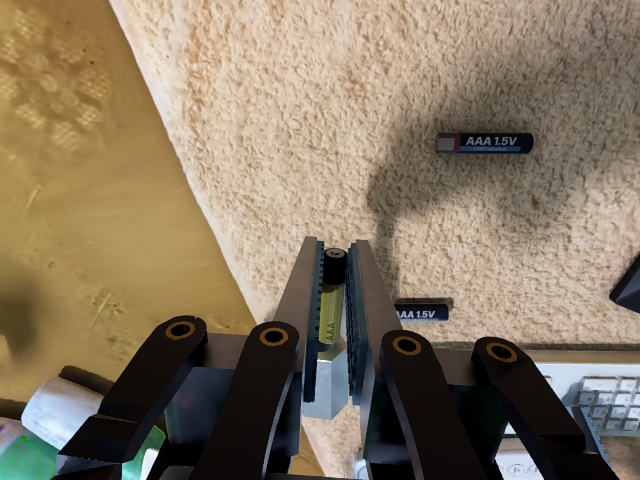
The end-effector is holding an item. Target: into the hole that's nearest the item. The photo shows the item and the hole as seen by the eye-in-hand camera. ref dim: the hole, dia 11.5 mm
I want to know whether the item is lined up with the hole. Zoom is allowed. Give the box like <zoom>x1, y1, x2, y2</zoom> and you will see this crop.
<zoom>260, 250, 390, 380</zoom>
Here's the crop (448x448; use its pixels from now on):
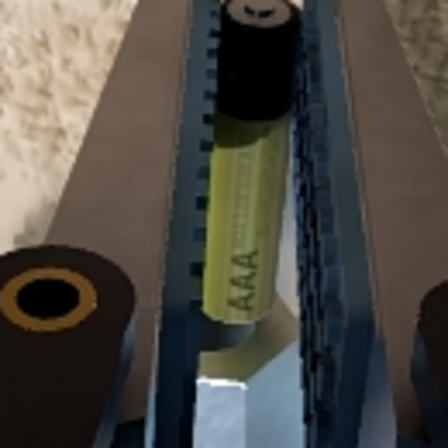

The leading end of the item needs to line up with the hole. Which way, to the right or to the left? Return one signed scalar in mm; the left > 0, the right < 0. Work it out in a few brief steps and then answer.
Leading end at [234, 299], hole at [209, 322]
Gap along the axis ≈ 2.2 mm
Pushed straight in, it lands at [235, 313]
Its miss has a component of 25.4 px to the right
Scale that way ≈ 7.75 px/mm
Offset = 25.4 / 7.75 = 3.3 mm
=> 3.3

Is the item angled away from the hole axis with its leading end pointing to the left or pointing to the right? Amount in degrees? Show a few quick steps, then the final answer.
Leading end at [234, 299]
30 mm back along its center line: [251, 104]
If it were straight, that would be at [233, 91]
The difference has a component of 17.1 px to the right
At about 8.38 px/mm, that's 17.1 / 8.38 = 2.0 mm
Its back end leans asin(2.0 / 30) = 4° that way, so its leading end points to the left
=> left, 4 degrees

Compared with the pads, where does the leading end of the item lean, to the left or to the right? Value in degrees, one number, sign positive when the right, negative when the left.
0

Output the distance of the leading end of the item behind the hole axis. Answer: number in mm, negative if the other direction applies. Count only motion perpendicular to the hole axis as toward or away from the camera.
1.8

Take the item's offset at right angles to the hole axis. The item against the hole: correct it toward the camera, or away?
toward the camera

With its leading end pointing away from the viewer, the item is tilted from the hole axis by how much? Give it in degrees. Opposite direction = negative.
6

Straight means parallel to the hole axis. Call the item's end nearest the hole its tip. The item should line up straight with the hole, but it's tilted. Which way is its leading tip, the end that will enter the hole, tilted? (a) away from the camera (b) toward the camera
a
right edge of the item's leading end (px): [274, 301]
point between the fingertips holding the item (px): [256, 64]
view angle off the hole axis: 53 degrees
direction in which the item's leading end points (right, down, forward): [-0.06, 0.89, 0.46]
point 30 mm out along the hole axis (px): [206, 115]
